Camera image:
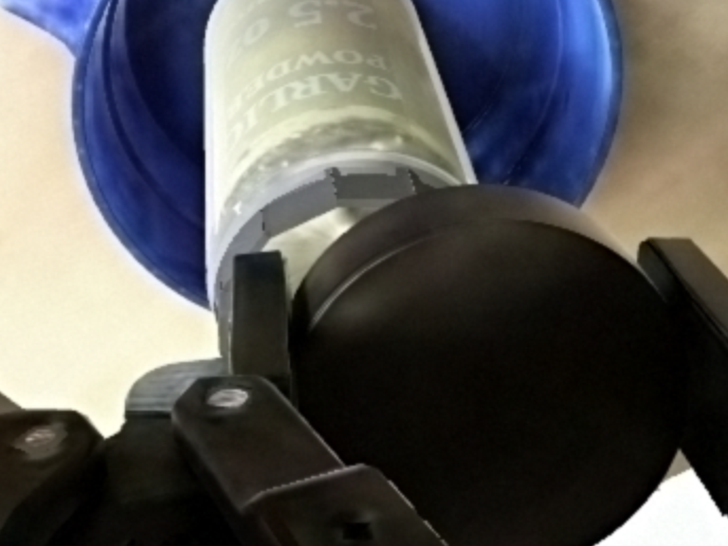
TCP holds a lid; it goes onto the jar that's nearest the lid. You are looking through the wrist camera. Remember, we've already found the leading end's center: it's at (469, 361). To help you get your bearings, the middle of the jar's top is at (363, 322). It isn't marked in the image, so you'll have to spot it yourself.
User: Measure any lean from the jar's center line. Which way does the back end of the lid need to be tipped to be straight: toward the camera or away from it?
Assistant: The back end needs to be tipped away from the camera.

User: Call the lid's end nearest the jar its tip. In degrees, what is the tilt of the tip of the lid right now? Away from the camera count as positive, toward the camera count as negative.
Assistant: +11°

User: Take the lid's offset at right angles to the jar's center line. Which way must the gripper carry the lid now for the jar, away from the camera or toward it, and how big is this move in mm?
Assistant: Away from the camera, 7.8 mm.

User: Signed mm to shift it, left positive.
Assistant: 13.4 mm

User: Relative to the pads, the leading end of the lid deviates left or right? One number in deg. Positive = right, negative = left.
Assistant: 0
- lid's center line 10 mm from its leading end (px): (485, 398)
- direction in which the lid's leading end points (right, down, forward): [-0.06, -0.33, 0.94]
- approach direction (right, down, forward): [-0.08, -0.50, 0.86]
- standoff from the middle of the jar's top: 0.0240 m
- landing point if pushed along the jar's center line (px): (437, 261)
